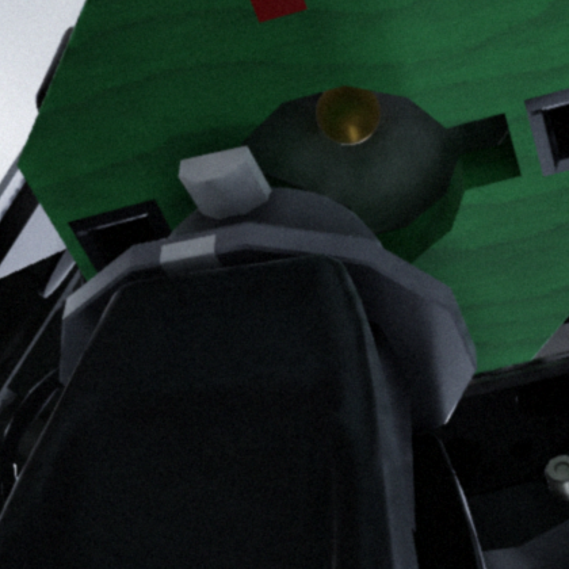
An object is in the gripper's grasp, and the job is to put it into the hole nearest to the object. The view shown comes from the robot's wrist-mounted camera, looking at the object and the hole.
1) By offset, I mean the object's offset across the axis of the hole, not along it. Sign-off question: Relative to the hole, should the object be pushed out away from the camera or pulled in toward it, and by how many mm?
In toward the camera, 5.2 mm
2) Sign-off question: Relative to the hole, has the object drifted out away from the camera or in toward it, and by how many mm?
Out away from the camera, 5.2 mm
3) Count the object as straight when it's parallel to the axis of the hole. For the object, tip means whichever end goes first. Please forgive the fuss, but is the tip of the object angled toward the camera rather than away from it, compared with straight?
Yes
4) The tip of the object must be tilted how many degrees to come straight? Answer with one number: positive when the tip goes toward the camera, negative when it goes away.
-12.4°
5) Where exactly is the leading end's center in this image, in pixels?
(276, 250)
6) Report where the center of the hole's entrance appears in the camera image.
(351, 187)
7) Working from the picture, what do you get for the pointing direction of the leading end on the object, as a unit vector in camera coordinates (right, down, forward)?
[-0.03, -0.74, 0.67]
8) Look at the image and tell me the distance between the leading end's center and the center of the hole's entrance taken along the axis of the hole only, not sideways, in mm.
4.8
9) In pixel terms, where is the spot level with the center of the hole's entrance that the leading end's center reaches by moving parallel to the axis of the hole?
(278, 223)
